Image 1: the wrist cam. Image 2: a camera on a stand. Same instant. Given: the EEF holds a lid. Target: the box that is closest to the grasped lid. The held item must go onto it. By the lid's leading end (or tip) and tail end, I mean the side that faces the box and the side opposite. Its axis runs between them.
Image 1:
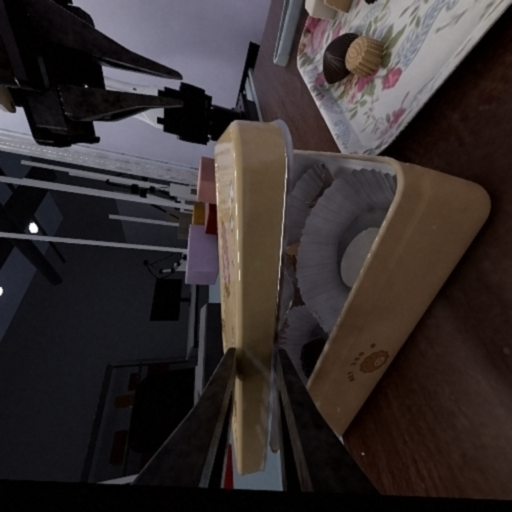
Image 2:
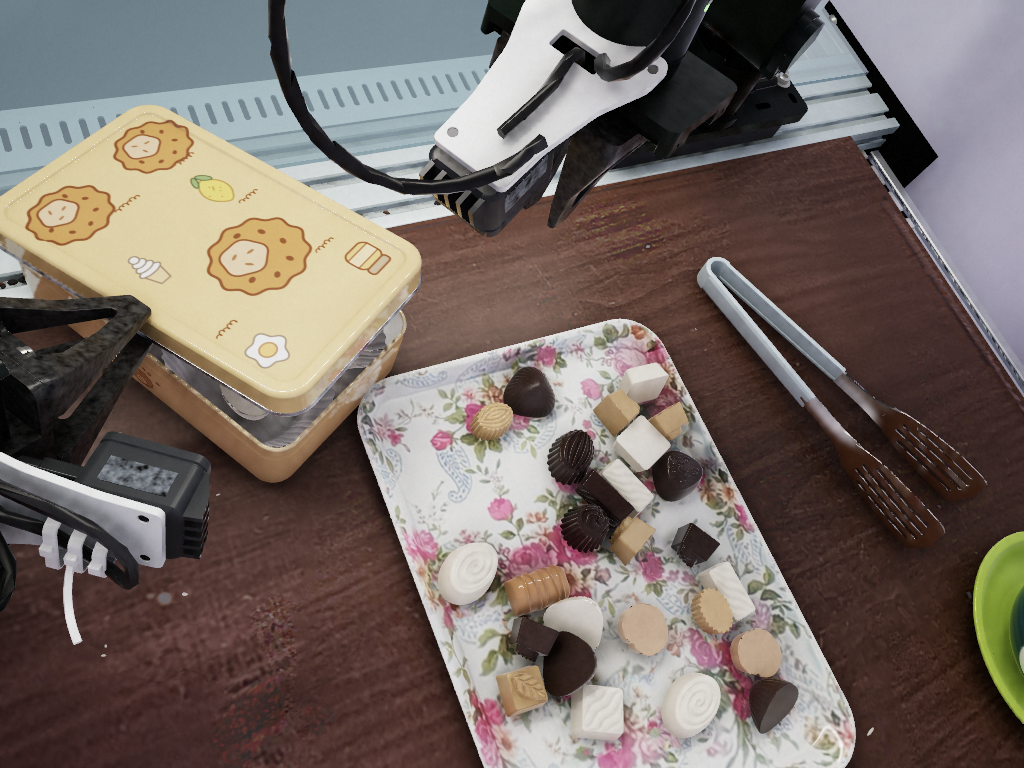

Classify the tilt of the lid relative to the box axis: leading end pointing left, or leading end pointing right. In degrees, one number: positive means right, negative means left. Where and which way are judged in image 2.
5.8
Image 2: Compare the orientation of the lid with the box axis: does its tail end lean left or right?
left
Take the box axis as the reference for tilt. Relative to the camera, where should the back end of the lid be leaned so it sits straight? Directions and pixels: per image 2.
Toward the camera
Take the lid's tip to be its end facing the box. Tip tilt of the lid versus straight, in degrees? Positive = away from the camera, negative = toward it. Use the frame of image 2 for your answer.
-8.6°
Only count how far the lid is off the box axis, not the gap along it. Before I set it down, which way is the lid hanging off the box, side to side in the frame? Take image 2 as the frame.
Left
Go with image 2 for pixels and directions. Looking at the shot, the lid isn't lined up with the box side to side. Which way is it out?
Left
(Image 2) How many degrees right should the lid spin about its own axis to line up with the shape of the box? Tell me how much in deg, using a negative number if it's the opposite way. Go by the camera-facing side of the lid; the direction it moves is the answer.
-3.5
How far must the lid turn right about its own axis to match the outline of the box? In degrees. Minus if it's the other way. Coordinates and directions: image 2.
-3.5
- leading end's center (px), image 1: (249, 295)
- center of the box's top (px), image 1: (279, 294)
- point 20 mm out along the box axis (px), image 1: (252, 294)
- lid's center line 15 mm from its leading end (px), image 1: (227, 298)
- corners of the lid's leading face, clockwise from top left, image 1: (236, 142), (300, 109), (266, 483), (238, 339)
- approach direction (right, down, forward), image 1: [0.95, 0.08, 0.32]
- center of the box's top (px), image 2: (217, 280)
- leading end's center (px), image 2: (215, 256)
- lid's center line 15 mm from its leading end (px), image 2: (211, 236)
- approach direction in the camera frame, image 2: [-0.28, 0.43, 0.86]
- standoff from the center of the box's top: 22 mm
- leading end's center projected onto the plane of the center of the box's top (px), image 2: (215, 278)
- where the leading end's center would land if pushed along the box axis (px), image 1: (278, 296)
